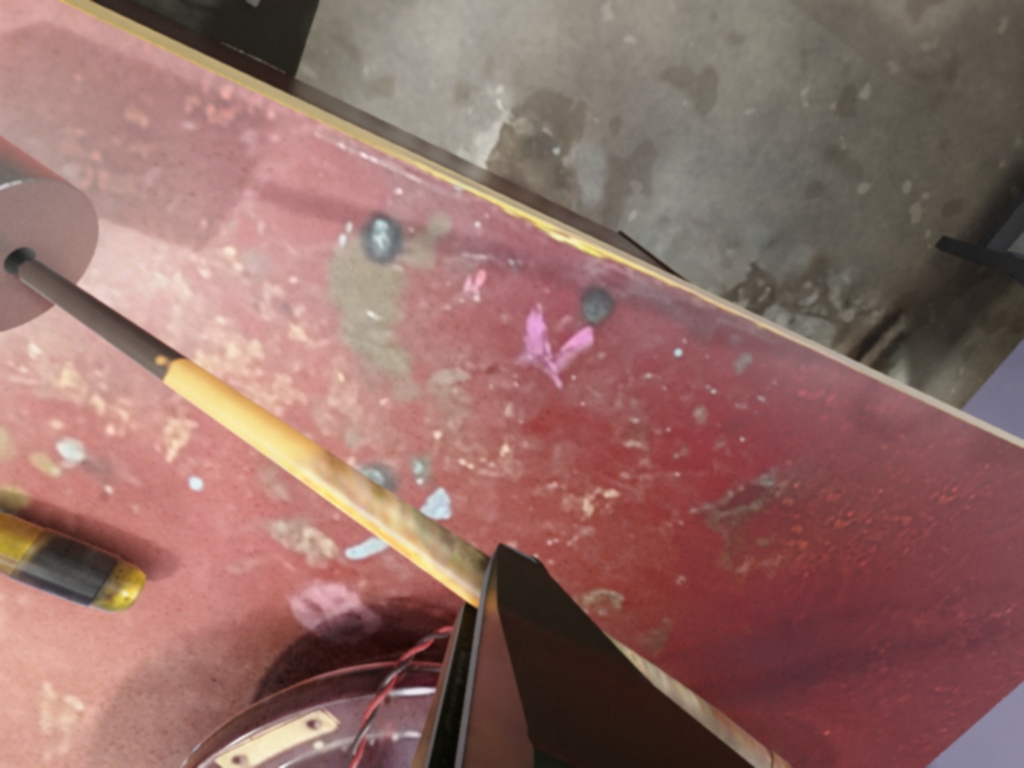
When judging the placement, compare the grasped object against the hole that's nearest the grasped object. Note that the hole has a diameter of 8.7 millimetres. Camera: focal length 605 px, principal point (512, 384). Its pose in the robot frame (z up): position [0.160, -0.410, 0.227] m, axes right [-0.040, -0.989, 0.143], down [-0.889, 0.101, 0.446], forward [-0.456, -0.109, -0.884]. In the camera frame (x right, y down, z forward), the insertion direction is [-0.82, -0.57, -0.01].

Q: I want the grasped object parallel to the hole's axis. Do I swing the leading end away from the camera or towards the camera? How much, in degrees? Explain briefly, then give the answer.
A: If it were straight, the grasped object would be seen about 54° from end-on
It's seen about 48° from end-on
Its back end leans 54 - 48 = 6° towards the camera, so its leading end points away from the camera
So: towards, 6°
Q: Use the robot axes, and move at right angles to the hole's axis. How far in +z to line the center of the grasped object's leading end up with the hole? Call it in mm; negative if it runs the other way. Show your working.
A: Move down in the image ≈ -0.4 mm, along [-0.56, 0.64, 0.52]
Move away from the camera ≈ 1.7 mm, along [-0.63, 0.09, -0.77]
z: -0.4 × 0.52 + 1.7 × -0.77 = -1.5 mm
So: -1.5
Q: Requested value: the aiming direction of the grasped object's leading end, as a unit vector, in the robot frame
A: [0.47, 0.76, -0.45]
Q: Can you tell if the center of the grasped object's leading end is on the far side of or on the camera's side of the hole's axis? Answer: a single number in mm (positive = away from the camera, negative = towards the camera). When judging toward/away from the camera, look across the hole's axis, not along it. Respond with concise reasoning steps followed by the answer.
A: Leading end at (26, 267), hole at (19, 260)
Gap along the axis ≈ 3.8 mm
Pushed straight in, it lands at (14, 259)
Its miss has a component of 4.8 px towards the camera
Scale that way ≈ 2.79 px/mm
Offset = 4.8 / 2.79 = 1.7 mm
So: -1.7
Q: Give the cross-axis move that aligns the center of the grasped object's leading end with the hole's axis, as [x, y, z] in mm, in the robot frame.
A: [-0.8, -0.1, -1.6]
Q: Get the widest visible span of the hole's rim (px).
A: 35 px
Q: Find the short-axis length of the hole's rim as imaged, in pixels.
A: 23 px
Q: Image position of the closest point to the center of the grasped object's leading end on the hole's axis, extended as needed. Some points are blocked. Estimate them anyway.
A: (31, 268)
